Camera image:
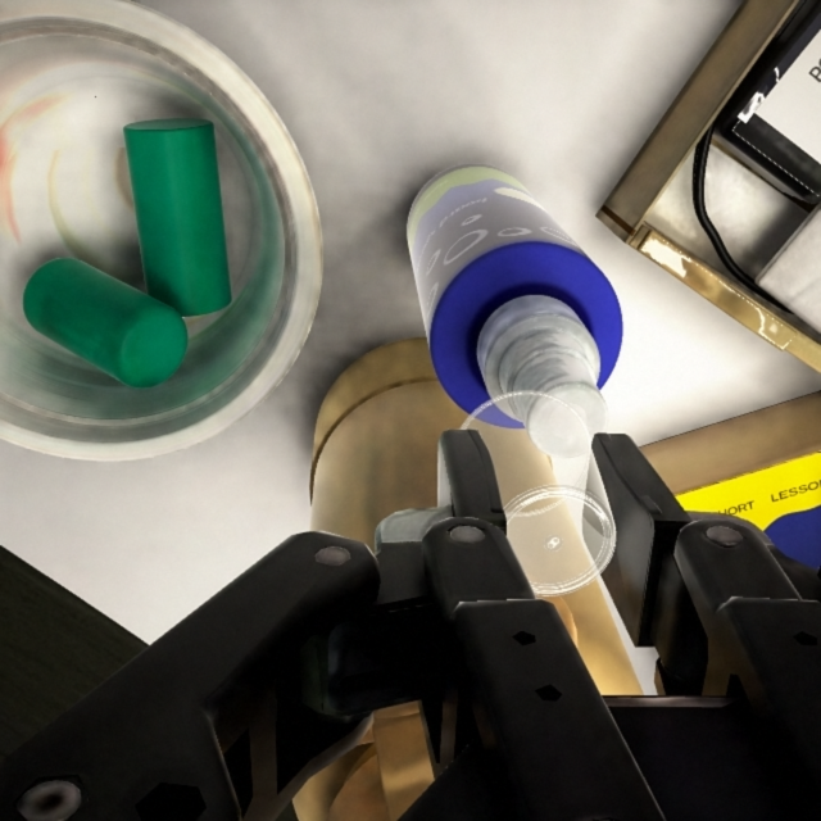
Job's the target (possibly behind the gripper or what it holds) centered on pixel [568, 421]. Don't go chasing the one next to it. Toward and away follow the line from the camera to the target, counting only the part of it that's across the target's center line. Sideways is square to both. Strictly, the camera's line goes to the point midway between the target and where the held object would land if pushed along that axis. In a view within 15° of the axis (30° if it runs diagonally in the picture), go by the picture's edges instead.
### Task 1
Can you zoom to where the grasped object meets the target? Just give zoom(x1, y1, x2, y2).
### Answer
zoom(340, 260, 700, 620)
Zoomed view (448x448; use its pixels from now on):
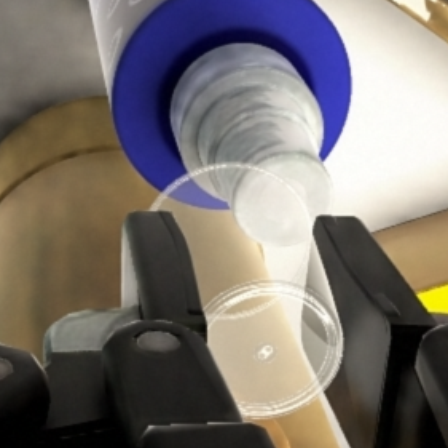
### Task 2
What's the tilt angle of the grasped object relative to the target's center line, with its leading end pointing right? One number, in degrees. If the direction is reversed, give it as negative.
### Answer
0
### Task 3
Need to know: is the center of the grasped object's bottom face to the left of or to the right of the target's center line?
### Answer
Left
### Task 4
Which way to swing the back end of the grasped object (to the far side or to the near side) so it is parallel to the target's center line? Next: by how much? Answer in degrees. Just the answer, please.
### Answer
0 deg
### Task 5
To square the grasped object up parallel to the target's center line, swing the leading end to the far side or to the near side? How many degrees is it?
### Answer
0 deg
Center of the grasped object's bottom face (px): (226, 242)
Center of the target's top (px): (283, 201)
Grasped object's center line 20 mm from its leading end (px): (248, 304)
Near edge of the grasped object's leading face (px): (194, 168)
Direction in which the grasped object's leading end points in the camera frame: [-0.05, -0.40, 0.92]
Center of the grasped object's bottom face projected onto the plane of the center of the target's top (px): (214, 210)
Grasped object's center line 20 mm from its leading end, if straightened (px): (248, 304)
